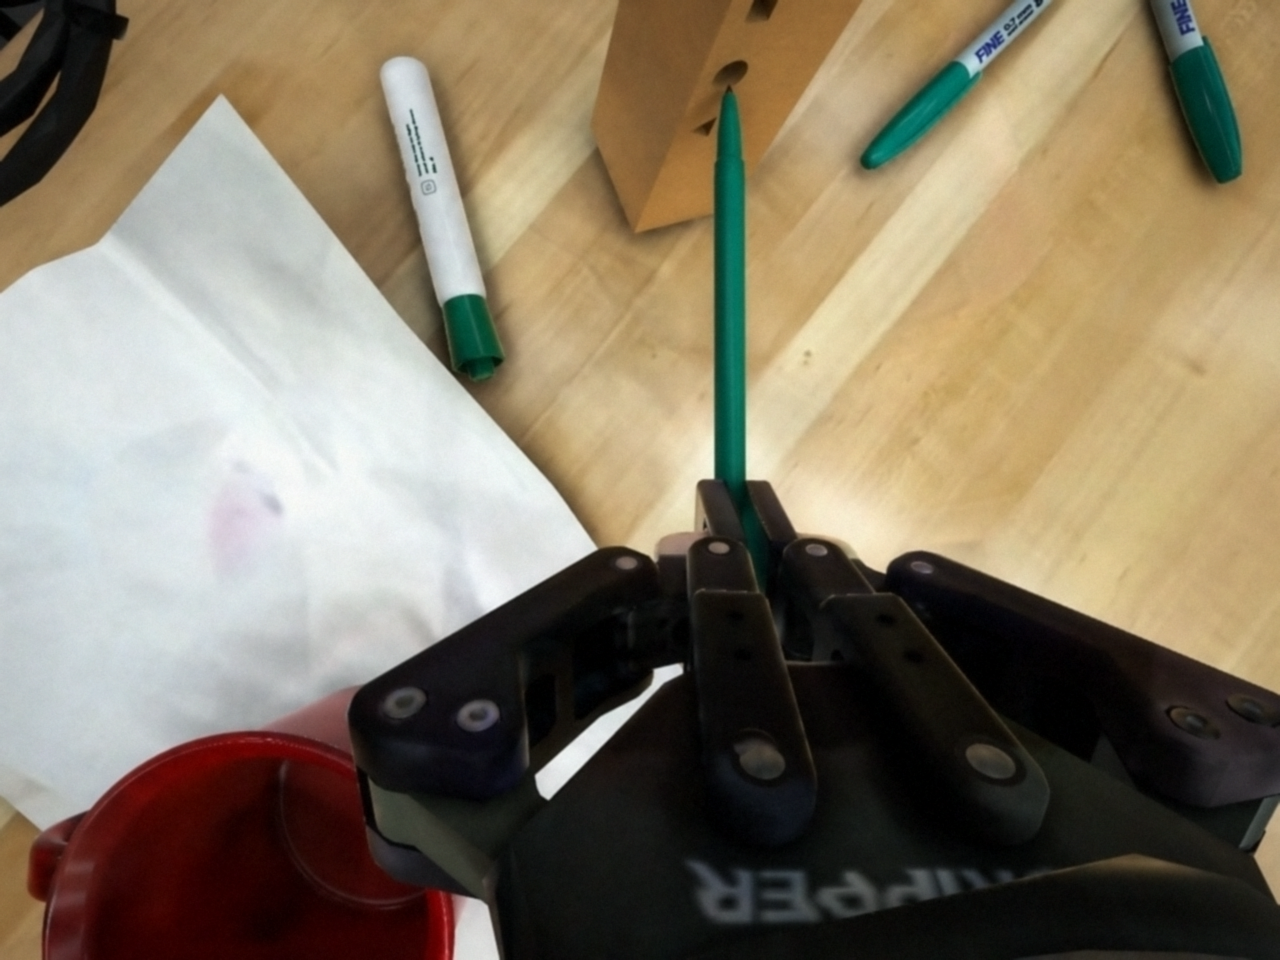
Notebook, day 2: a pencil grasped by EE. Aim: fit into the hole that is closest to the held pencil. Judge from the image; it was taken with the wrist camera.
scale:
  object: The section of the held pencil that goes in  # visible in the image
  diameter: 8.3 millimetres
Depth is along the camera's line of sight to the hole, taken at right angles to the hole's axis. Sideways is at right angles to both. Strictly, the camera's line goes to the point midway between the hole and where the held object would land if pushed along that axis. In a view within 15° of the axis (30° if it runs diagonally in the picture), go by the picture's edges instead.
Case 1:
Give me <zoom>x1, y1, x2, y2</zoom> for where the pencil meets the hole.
<zoom>680, 30, 850, 200</zoom>
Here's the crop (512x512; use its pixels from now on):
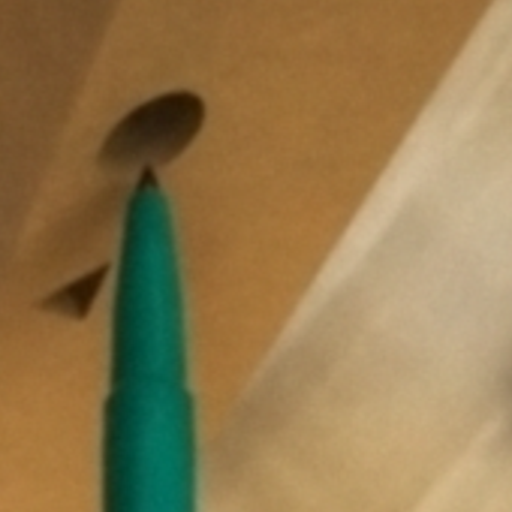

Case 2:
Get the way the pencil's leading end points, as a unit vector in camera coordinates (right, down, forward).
[0.00, -1.00, 0.03]

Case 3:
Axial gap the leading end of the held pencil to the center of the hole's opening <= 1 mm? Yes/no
yes

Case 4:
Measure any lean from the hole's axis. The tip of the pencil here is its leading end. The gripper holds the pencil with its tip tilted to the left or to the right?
The tip is tilted to the right.

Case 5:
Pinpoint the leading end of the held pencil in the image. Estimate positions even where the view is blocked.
[147, 165]

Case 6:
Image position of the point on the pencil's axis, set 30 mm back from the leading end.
[149, 498]

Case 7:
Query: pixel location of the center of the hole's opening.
[150, 137]

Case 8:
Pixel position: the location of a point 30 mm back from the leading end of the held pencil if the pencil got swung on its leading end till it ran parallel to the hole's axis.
[276, 467]

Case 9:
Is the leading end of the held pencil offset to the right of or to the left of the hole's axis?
left

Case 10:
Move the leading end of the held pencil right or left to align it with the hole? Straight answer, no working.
right

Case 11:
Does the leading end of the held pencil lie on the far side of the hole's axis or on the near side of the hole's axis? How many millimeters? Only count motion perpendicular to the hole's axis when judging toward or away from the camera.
far side, 3.1 mm

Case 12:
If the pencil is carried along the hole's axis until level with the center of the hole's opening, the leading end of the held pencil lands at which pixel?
[146, 163]

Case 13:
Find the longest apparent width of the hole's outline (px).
126 px

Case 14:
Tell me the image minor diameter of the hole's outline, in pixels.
64 px

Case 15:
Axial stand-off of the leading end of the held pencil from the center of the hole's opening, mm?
0.2 mm

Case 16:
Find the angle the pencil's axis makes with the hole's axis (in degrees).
22°
